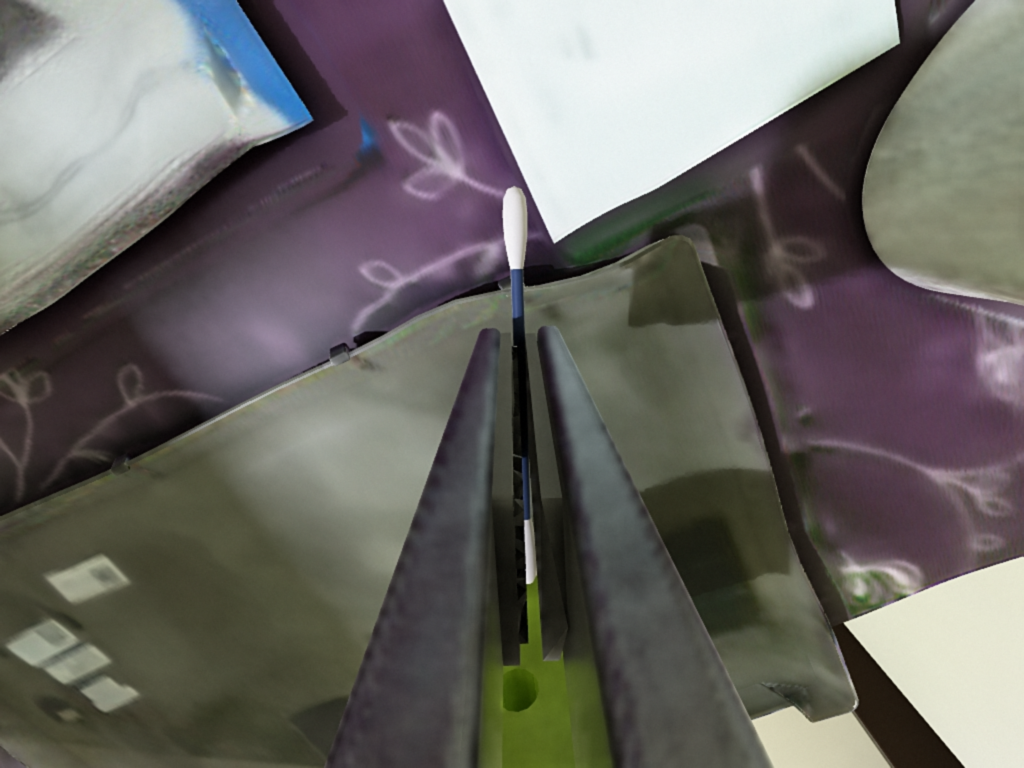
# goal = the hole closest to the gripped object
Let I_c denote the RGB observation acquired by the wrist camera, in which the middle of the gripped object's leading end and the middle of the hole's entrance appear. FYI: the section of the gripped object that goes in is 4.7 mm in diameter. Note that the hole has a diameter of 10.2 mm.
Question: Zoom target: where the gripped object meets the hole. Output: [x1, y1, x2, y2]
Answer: [370, 350, 780, 760]
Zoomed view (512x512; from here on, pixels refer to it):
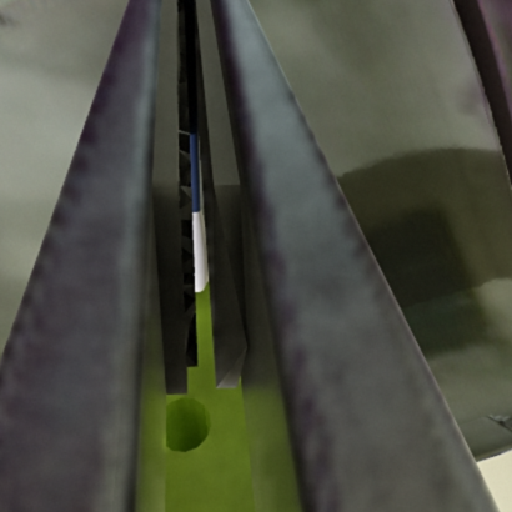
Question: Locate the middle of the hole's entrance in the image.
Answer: (183, 423)
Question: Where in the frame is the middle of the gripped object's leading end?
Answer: (196, 290)
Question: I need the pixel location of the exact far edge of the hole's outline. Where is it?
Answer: (180, 398)
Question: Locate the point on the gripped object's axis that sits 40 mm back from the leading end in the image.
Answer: (189, 63)
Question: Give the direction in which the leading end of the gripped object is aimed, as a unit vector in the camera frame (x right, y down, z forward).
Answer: [0.04, 0.99, 0.16]
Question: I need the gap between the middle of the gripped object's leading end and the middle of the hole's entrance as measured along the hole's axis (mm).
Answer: 29 mm
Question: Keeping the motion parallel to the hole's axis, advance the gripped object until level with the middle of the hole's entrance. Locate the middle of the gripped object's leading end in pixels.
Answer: (213, 410)
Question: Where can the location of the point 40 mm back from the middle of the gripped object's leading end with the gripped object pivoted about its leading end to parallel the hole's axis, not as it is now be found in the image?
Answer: (166, 78)
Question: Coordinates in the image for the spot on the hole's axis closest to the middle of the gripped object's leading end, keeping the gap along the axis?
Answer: (163, 303)
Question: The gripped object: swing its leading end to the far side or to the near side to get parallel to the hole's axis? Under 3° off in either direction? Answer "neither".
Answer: far side
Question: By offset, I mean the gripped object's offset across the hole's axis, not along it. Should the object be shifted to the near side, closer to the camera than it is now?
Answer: Yes
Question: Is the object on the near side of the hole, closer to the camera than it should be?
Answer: No
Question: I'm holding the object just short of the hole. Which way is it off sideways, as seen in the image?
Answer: Right.
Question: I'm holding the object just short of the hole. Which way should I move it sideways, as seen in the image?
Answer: Left.
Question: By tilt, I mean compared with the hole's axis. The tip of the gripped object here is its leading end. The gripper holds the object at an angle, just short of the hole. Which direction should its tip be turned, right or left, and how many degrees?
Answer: Right, 6 degrees
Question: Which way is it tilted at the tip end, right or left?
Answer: left
